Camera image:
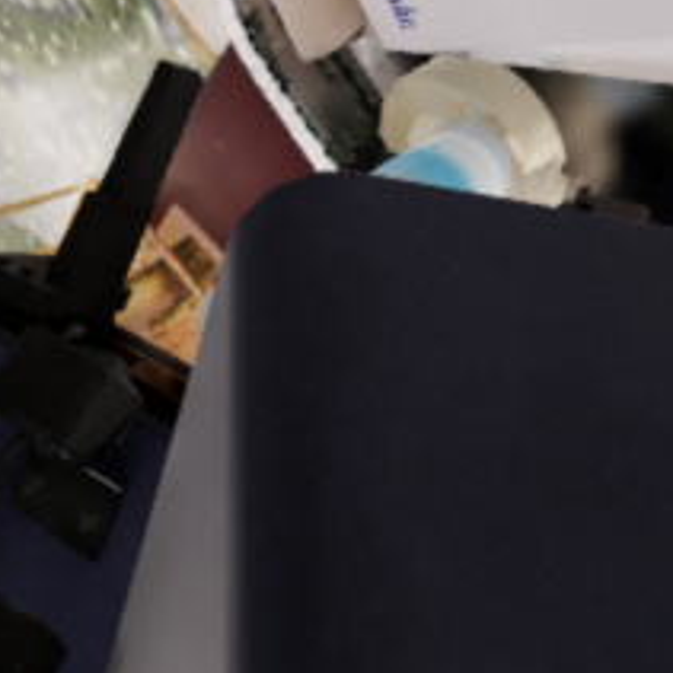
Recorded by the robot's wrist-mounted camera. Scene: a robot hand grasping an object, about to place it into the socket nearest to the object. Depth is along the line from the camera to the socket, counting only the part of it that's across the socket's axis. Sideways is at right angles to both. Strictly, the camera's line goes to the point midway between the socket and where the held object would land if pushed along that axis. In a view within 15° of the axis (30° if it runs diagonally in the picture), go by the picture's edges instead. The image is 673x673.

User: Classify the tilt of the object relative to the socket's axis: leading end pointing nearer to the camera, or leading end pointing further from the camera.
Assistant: further
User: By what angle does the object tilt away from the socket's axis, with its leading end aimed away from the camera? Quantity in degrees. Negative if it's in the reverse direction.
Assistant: 18
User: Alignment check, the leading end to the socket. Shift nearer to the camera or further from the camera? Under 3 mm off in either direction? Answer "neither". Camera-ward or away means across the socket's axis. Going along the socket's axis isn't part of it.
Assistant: further
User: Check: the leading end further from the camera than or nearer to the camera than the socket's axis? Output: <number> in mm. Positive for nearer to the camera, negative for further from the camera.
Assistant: 17.2
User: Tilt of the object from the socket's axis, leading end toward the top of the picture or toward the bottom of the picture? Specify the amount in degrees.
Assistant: 1° down
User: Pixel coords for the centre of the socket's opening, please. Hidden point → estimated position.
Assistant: [449, 165]
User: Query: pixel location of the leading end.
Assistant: [468, 167]
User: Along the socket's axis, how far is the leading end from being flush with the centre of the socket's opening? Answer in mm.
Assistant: 9.5 mm
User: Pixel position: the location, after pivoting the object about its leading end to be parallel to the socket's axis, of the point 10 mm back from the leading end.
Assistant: [440, 188]
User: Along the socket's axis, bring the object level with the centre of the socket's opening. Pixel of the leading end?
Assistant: [494, 149]
